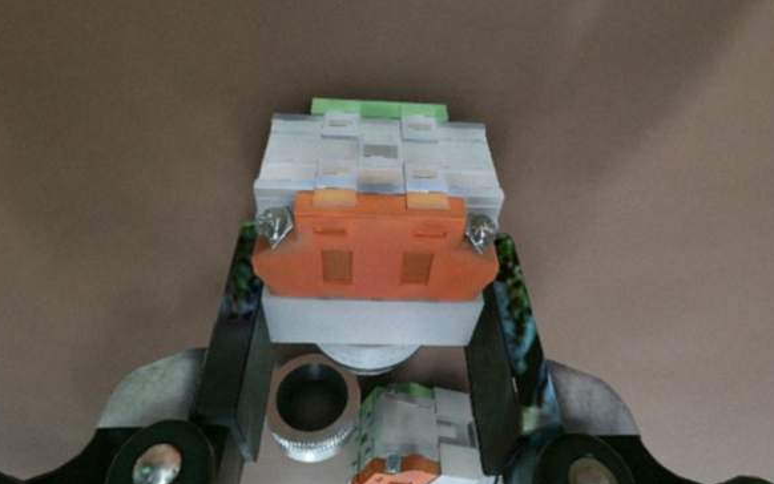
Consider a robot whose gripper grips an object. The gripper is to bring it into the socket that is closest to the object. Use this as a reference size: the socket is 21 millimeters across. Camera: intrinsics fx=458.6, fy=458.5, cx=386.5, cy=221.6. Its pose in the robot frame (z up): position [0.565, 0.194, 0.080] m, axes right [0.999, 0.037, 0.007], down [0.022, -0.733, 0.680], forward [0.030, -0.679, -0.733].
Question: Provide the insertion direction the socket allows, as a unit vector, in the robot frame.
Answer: [-0.03, -1.00, 0.00]
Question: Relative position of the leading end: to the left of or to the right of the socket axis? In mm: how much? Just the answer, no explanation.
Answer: Right, 14.7 mm
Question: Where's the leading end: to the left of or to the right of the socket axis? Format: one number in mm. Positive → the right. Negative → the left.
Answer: 14.7
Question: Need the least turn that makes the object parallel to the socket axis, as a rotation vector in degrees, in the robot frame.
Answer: [-4, 0, 0]
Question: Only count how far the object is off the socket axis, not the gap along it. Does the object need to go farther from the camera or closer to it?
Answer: Farther from the camera, by 4.2 mm.
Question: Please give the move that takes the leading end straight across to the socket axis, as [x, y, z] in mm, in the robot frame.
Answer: [-15.1, 0.4, -2.9]
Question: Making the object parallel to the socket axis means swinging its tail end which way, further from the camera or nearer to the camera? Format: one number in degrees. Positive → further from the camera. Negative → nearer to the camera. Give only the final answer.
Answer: 4
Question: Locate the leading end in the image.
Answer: (367, 334)
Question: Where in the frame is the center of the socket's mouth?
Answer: (312, 395)
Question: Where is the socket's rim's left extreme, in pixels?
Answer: (275, 397)
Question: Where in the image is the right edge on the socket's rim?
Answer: (348, 393)
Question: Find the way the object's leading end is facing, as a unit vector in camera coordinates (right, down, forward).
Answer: [-0.07, 0.69, 0.72]
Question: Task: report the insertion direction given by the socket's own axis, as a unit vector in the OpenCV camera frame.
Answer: [-0.07, 0.73, 0.68]
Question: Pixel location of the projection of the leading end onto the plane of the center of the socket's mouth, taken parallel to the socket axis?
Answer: (362, 406)
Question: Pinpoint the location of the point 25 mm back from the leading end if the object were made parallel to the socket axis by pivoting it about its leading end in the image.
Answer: (371, 264)
